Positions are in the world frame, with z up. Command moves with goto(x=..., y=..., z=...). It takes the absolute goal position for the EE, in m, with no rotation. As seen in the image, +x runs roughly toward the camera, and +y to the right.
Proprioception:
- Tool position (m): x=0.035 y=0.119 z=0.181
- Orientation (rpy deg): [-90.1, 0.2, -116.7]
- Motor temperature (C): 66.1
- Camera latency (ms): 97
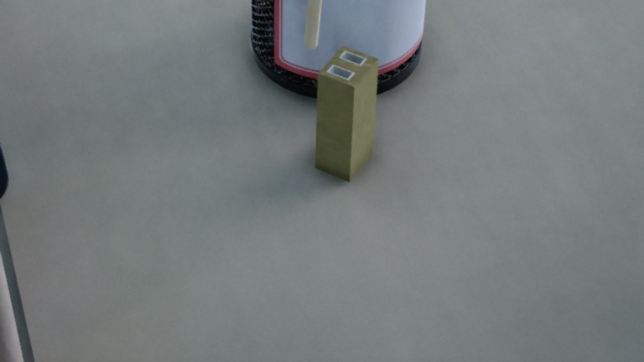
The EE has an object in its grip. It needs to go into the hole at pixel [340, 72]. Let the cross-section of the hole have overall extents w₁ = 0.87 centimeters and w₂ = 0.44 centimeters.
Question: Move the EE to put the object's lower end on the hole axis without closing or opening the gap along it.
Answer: goto(x=0.039, y=0.132, z=0.181)
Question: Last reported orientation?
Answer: [-90.1, 0.2, -116.7]
